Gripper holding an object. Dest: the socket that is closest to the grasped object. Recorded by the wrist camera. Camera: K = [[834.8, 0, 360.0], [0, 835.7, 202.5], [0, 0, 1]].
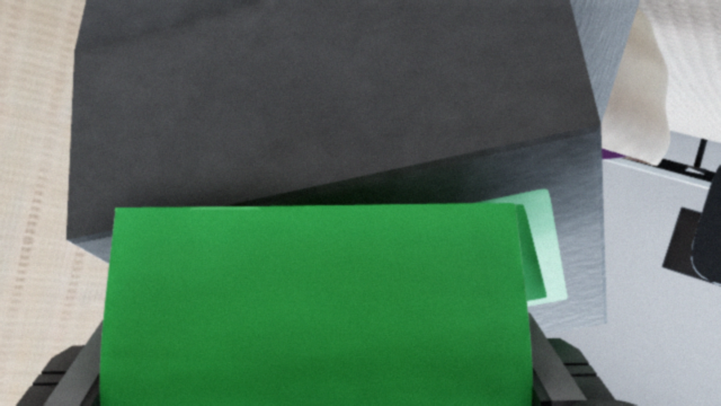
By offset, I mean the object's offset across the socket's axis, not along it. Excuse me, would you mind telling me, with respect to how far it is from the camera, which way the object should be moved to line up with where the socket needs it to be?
Farther from the camera
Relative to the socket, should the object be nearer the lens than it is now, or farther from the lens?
Farther
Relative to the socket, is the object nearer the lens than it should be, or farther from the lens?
Nearer
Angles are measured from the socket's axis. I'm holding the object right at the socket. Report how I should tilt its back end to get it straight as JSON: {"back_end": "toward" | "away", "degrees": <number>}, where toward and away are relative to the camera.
{"back_end": "away", "degrees": 3}
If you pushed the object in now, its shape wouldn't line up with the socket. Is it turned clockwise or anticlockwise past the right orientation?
It's turned clockwise past it.
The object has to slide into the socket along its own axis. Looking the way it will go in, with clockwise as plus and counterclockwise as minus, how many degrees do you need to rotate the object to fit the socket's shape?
-18°
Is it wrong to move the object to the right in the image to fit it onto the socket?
No
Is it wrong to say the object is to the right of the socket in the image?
Yes
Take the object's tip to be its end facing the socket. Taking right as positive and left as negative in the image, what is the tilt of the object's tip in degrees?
4°
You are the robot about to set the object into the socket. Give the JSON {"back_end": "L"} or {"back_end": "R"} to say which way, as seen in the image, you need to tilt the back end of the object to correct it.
{"back_end": "R"}
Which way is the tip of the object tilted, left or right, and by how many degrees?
Right, 4 degrees
